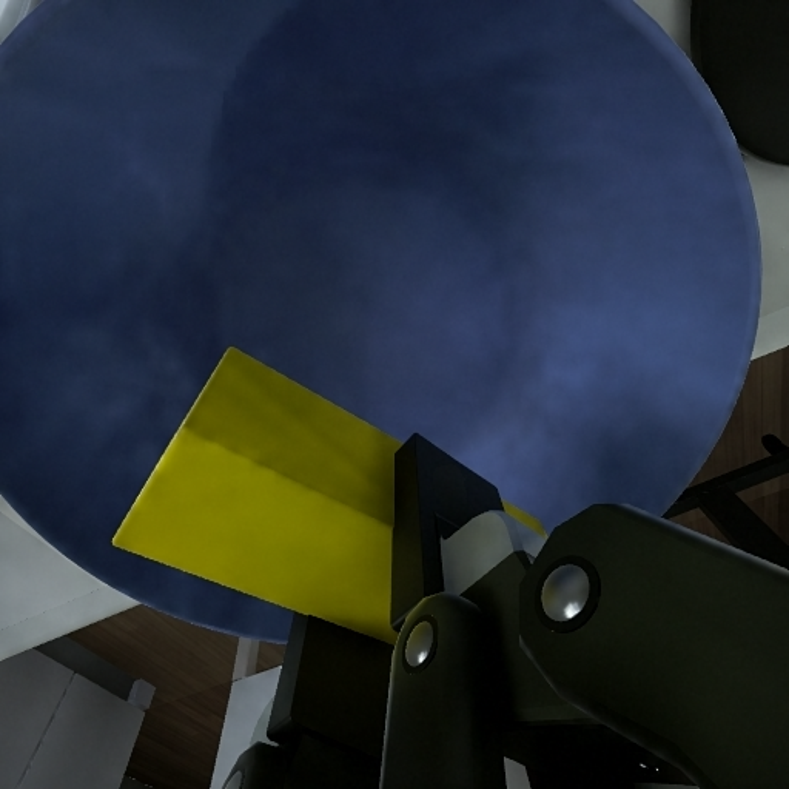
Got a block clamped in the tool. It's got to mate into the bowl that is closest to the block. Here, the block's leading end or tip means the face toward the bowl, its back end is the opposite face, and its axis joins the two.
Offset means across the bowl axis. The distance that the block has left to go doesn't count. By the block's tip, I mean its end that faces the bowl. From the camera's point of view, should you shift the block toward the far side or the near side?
The near side
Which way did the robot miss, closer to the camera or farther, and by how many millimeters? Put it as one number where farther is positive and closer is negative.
+8.6 mm
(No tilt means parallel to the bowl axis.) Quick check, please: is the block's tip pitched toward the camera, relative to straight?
No
